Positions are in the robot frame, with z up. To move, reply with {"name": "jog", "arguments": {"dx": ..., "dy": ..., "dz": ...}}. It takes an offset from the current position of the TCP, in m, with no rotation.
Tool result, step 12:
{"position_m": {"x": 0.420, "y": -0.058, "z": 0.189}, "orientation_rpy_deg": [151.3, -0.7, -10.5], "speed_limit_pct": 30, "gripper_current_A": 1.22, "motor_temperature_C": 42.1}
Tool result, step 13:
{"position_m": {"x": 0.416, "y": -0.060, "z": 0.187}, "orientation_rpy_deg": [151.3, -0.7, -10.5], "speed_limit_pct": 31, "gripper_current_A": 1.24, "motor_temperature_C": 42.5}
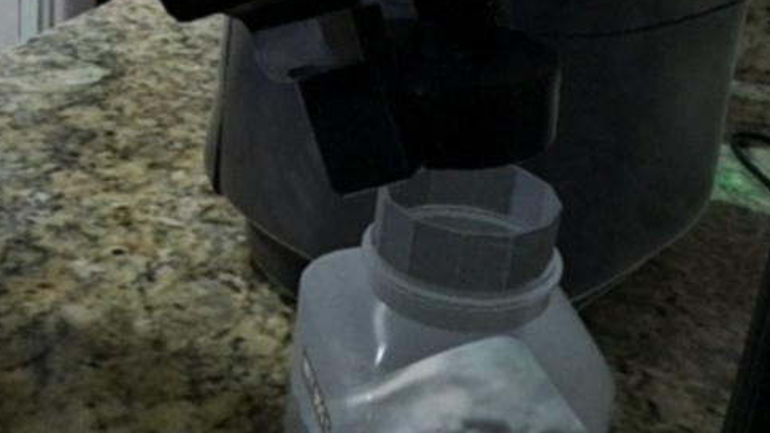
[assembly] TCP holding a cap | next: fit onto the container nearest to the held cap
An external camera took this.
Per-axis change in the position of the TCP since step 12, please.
{"x": -0.004, "y": -0.002, "z": -0.002}
